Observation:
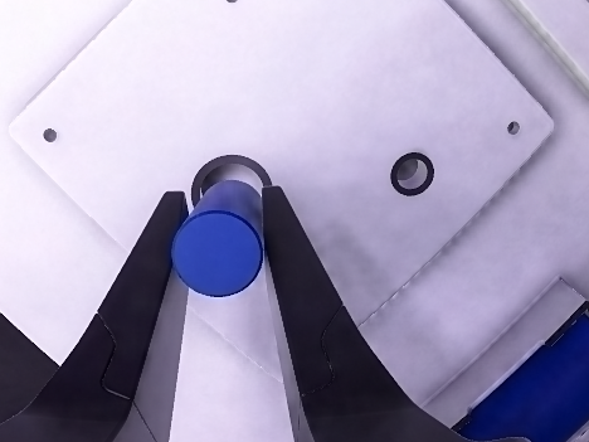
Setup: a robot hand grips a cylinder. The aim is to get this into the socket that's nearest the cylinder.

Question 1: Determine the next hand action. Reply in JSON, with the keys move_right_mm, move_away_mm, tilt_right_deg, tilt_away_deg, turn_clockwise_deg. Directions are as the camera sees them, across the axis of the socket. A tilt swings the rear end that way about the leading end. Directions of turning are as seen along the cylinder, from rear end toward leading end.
{"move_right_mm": 0.3, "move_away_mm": 0.1, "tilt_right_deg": 3, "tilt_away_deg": 9, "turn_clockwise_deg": 0}
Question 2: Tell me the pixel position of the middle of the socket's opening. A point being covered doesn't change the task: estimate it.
[232, 194]
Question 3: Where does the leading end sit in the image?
[232, 211]
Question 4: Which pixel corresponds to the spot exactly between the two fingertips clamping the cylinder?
[216, 202]
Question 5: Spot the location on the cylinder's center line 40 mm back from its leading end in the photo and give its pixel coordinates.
[220, 244]
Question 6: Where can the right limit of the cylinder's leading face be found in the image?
[265, 210]
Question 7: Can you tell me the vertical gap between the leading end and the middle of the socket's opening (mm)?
15.5 mm
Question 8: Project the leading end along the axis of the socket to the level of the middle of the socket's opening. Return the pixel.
[231, 193]
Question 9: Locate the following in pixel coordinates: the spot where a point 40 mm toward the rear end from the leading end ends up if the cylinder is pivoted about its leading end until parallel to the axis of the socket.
[235, 275]
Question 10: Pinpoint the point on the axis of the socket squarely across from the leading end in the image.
[233, 211]
